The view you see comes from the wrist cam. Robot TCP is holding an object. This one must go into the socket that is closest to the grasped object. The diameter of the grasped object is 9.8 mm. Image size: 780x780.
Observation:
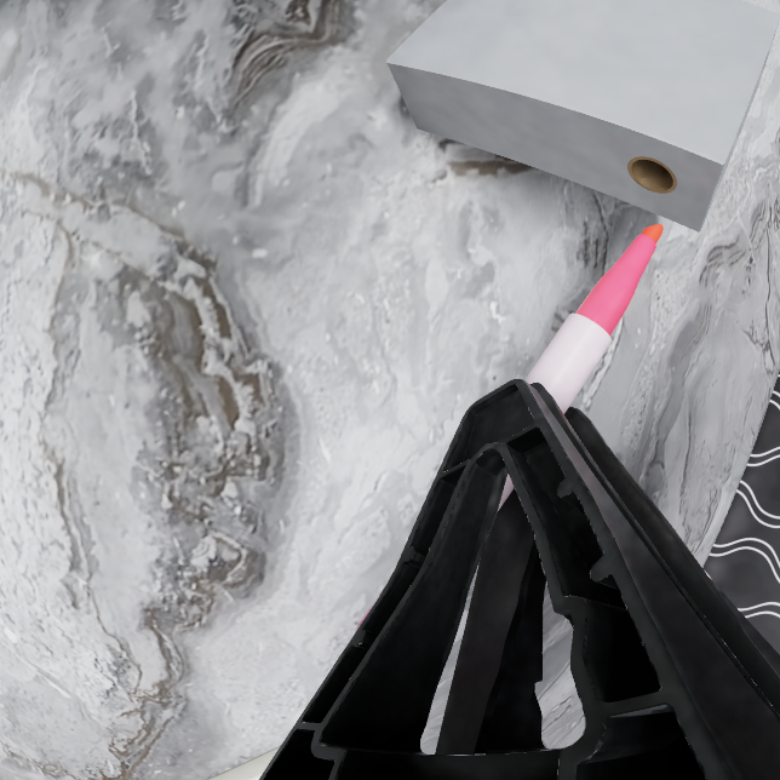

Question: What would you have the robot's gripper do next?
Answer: Tilt the object's tail end 5.8° right, pivoting on its leading end. Shift the object 0.6 cm left and 0.3 cm to the far side. Then slide it straight in.
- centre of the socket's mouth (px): [652, 175]
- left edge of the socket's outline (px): [631, 165]
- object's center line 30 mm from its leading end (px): [582, 339]
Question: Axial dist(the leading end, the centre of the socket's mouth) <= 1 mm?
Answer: no
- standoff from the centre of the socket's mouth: 1.3 cm
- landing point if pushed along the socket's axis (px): [678, 180]
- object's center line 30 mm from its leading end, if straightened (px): [596, 346]
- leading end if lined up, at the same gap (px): [629, 218]
